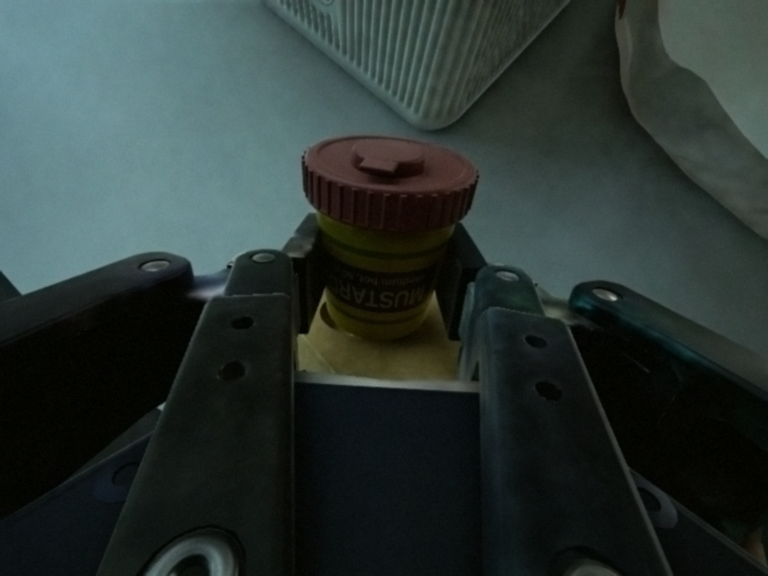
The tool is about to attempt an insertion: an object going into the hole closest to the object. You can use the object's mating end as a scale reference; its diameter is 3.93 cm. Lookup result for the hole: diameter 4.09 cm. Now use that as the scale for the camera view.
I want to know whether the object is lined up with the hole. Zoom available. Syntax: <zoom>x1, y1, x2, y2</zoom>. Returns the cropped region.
<zoom>220, 50, 550, 380</zoom>
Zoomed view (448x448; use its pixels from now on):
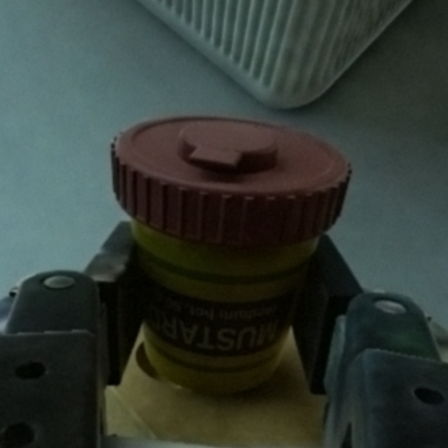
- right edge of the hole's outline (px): [273, 359]
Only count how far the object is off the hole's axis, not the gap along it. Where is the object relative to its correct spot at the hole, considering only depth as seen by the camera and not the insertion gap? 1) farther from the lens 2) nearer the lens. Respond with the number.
2
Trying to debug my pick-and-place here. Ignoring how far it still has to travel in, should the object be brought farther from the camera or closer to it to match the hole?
Farther
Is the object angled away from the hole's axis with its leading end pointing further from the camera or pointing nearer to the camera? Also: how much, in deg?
further, 14.7°
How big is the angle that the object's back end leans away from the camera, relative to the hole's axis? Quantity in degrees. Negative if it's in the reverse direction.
-14.7
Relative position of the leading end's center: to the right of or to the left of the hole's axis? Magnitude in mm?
right, 2 mm
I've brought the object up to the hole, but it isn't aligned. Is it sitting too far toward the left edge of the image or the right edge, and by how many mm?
The right edge, 2 mm
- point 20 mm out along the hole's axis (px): [209, 291]
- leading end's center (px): [213, 345]
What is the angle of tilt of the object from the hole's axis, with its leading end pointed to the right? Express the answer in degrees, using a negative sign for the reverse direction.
-1.0
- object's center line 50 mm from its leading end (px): [231, 167]
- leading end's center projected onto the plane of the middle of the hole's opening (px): [211, 365]
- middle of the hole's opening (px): [205, 354]
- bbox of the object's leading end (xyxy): [144, 305, 280, 396]
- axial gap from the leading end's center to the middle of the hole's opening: 6 mm
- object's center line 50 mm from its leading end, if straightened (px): [227, 155]
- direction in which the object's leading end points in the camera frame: [-0.09, 0.78, 0.62]
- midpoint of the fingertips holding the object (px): [220, 266]
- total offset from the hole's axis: 7 mm
